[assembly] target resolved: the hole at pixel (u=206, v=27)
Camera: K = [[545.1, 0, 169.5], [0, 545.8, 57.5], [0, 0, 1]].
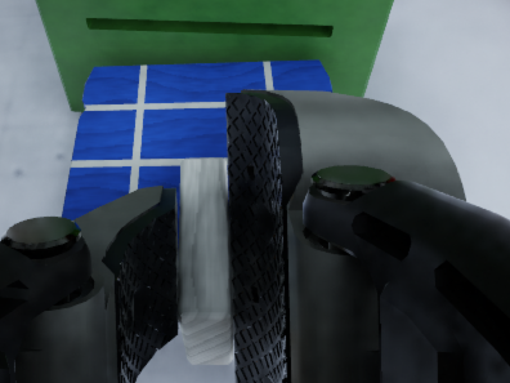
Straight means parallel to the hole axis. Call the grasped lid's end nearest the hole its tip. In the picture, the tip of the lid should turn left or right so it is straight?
right
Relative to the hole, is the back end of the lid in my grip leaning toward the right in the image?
Yes
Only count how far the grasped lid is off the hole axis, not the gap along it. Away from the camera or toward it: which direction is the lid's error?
Away from the camera.
